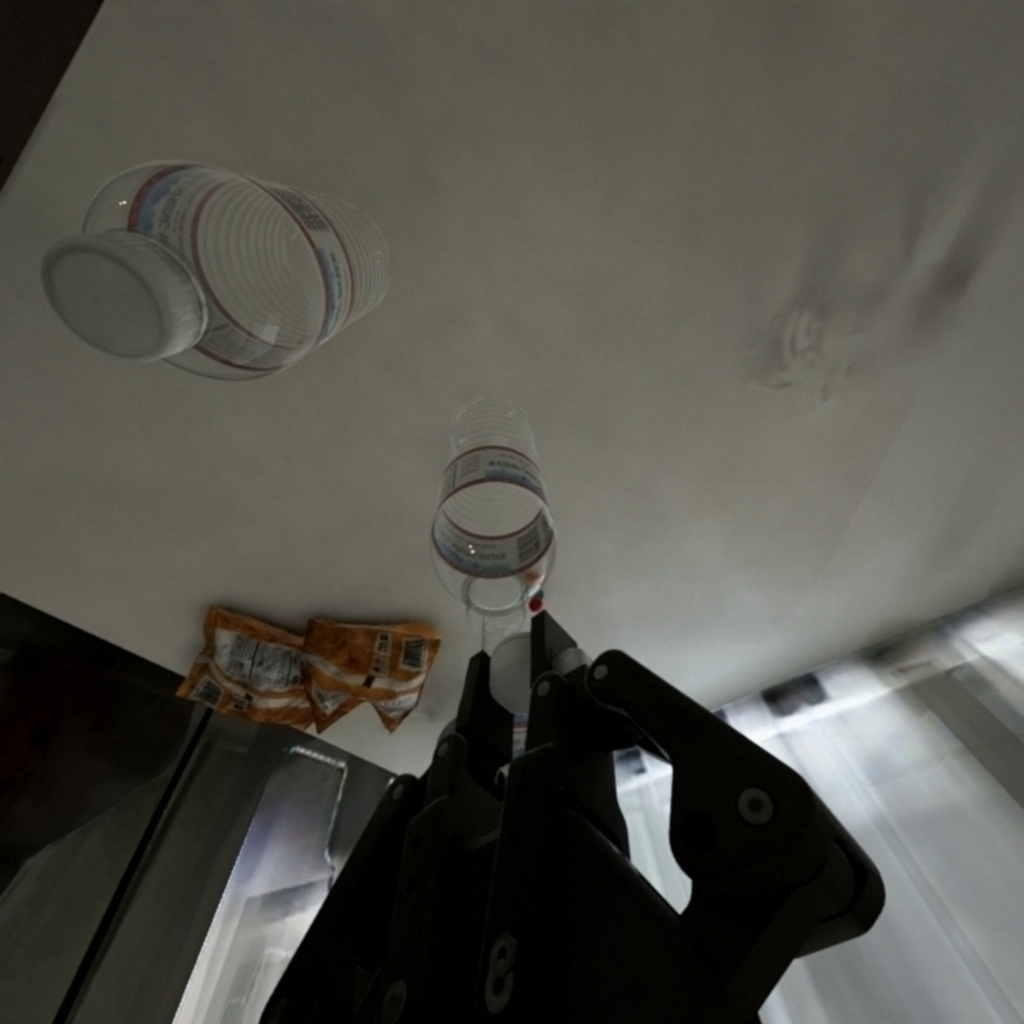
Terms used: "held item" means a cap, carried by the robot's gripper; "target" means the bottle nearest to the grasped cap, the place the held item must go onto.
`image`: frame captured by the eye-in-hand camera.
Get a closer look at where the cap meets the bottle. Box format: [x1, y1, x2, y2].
[420, 520, 650, 750]
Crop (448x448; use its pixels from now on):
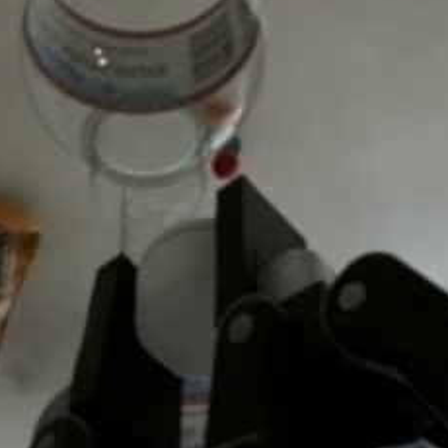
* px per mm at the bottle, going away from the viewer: 3.2
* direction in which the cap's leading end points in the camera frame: [0.01, -0.39, 0.92]
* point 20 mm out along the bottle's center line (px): (148, 215)
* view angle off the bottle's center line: 45°
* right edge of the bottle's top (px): (213, 139)
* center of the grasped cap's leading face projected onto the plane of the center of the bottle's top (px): (197, 179)
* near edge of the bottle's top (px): (142, 93)
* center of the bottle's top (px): (146, 143)
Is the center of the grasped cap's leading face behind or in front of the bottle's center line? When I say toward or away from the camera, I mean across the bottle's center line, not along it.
behind
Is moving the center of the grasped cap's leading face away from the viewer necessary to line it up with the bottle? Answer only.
no
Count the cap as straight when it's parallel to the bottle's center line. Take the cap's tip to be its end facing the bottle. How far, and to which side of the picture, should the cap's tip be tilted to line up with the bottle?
3° to the left
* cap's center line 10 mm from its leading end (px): (207, 310)
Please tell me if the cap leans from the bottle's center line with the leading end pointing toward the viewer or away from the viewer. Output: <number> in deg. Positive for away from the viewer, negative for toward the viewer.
11
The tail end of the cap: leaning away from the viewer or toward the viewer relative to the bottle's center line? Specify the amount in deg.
11° toward
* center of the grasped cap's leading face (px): (206, 273)
